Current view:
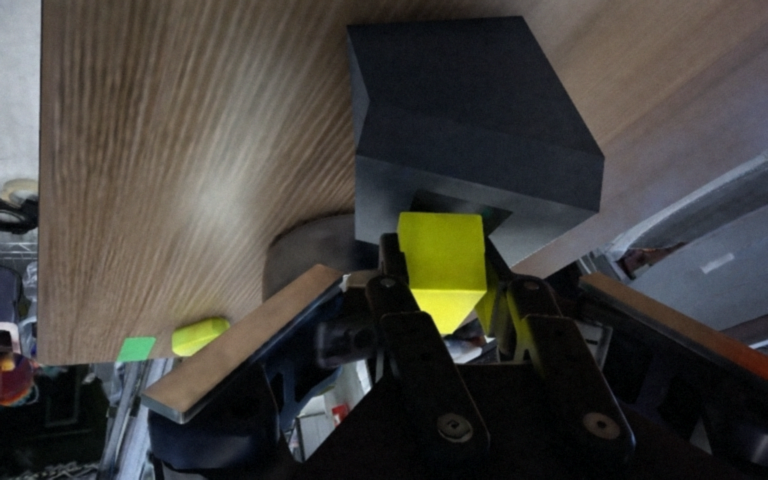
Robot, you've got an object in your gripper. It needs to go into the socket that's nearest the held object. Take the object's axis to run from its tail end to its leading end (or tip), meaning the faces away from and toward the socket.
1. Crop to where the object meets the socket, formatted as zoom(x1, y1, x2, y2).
zoom(330, 160, 550, 380)
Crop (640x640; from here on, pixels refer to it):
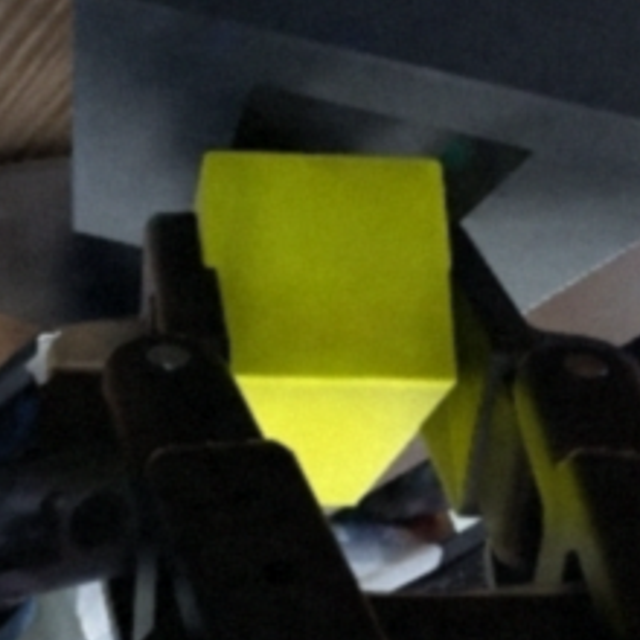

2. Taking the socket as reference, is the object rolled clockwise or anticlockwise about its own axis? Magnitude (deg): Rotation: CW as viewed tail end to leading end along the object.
Anticlockwise, 1.2°

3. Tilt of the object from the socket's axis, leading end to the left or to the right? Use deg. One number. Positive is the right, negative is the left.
-13.1

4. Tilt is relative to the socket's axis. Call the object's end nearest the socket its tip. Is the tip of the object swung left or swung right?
It's swung left.

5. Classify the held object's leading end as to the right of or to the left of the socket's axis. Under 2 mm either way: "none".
Left

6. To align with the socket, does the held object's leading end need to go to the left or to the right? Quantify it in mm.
Right, 5.9 mm

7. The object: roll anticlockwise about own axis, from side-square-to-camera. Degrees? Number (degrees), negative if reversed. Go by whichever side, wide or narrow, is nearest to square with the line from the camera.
-9.7

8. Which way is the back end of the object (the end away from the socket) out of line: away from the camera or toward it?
Toward it

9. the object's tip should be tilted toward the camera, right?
yes

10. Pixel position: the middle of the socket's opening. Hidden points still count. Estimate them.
(340, 195)

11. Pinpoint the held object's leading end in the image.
(286, 252)

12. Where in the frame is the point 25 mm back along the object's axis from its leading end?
(294, 422)

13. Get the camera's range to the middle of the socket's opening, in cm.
19.2 cm

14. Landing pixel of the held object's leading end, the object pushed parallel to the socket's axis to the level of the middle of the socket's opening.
(300, 187)

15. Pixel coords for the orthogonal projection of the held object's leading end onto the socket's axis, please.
(327, 260)

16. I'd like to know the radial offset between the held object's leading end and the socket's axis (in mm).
5.9 mm

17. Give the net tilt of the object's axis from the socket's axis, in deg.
15.8°
